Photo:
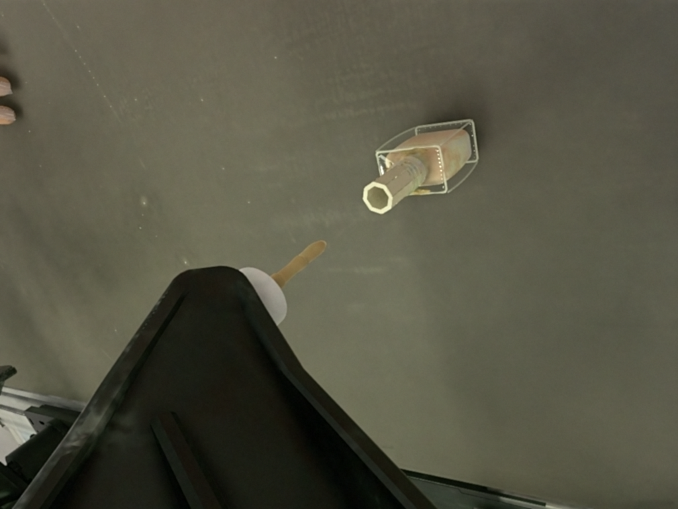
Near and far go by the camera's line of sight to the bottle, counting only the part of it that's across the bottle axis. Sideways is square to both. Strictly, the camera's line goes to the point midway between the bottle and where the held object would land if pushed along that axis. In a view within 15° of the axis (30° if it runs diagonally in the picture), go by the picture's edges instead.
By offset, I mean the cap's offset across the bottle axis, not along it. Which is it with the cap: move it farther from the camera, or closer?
Move it farther from the camera, 4.5 mm.
